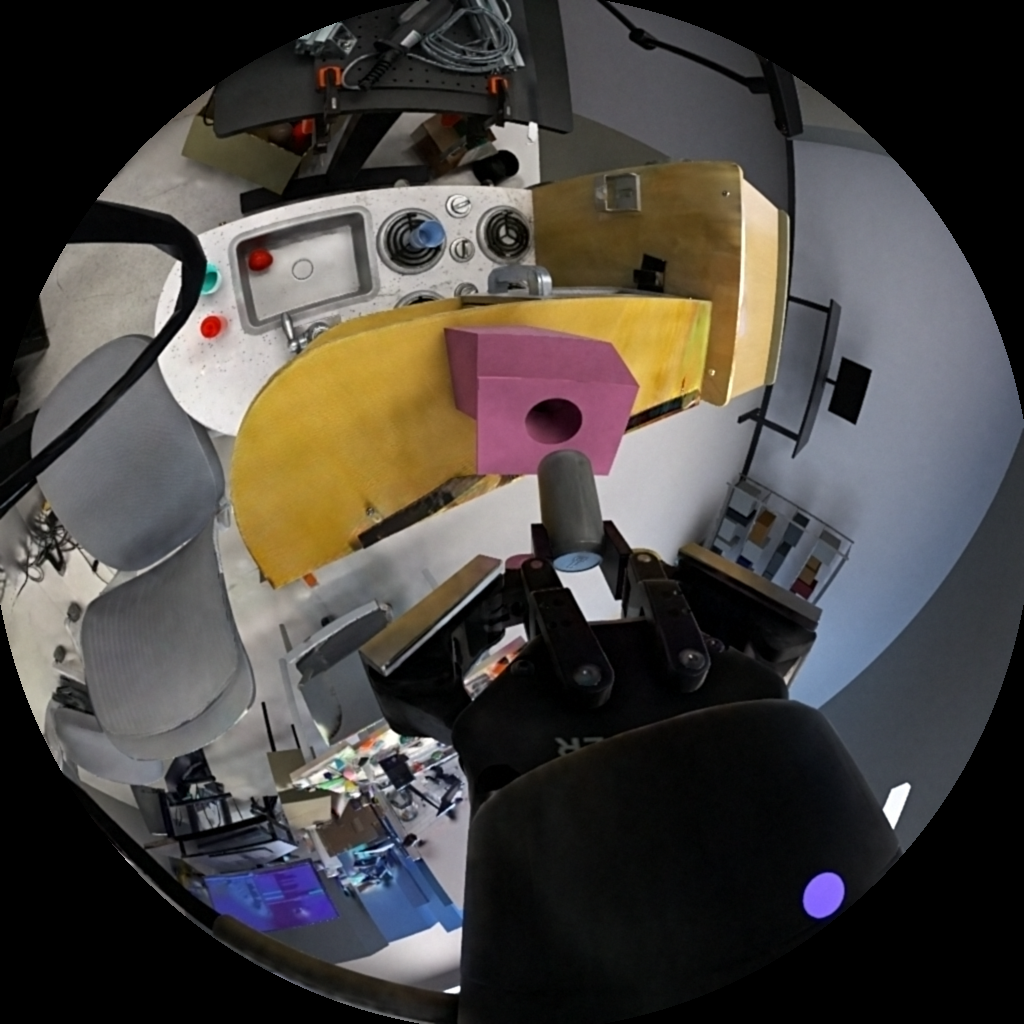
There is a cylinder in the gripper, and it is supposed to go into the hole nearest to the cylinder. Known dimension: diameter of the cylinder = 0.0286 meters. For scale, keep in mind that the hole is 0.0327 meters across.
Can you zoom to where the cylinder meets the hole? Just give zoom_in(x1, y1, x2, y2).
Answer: zoom_in(460, 340, 720, 600)
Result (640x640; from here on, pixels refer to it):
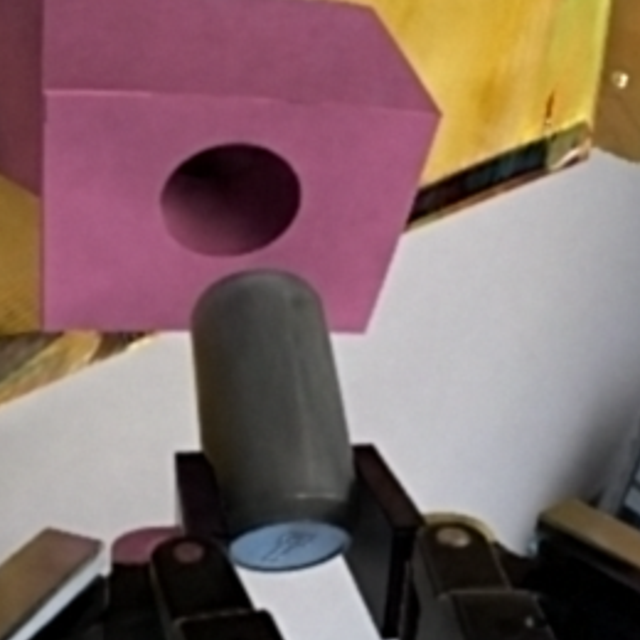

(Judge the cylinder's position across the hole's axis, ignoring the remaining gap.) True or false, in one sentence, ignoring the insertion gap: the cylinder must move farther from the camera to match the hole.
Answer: False, it must not move farther from the camera.
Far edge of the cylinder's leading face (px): (265, 347)

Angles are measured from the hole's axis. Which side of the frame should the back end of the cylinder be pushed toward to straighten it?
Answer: Right

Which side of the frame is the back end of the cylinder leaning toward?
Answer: Left
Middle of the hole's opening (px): (230, 203)
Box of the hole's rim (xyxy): [159, 143, 301, 257]
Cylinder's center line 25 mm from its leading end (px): (270, 410)
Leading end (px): (256, 310)
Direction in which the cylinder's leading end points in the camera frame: [-0.03, -0.85, 0.52]
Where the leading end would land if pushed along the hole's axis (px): (236, 229)

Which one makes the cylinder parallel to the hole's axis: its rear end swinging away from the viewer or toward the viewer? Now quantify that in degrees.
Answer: 6° toward

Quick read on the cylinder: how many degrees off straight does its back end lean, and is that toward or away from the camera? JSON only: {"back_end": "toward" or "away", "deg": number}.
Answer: {"back_end": "away", "deg": 6}
